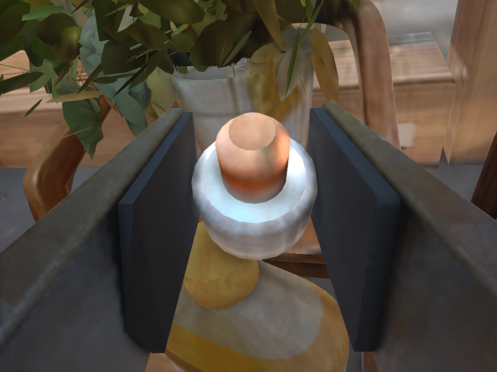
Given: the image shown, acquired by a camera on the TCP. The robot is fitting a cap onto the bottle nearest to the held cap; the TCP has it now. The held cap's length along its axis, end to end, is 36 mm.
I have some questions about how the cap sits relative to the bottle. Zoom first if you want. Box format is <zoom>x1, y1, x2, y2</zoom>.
<zoom>140, 10, 420, 290</zoom>
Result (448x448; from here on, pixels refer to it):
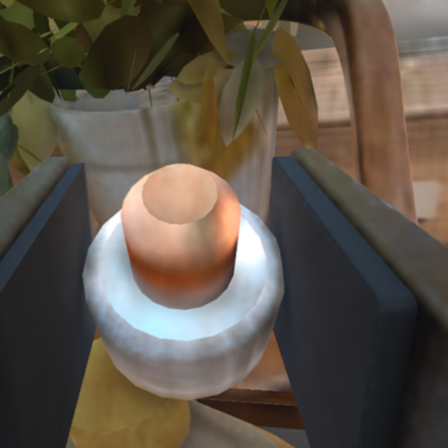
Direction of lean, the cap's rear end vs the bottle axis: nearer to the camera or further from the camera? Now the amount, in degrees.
nearer, 24 deg
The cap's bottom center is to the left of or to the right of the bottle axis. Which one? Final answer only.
right
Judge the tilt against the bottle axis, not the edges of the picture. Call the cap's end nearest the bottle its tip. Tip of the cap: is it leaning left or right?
Left.
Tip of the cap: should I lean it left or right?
Right.
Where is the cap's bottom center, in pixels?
(185, 316)
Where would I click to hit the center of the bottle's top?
(115, 377)
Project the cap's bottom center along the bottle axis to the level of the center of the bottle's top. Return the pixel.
(195, 359)
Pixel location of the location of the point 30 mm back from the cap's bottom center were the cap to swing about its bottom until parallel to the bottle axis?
(152, 168)
